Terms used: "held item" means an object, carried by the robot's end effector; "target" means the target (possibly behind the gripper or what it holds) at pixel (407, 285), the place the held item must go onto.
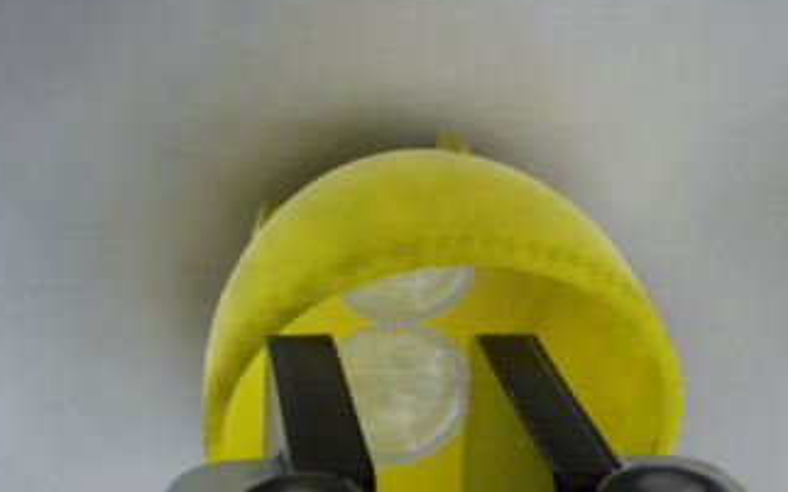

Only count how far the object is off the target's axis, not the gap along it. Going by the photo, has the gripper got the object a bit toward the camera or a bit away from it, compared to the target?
A bit toward the camera, 7.4 mm.

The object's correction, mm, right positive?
5.0 mm

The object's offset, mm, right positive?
-5.0 mm
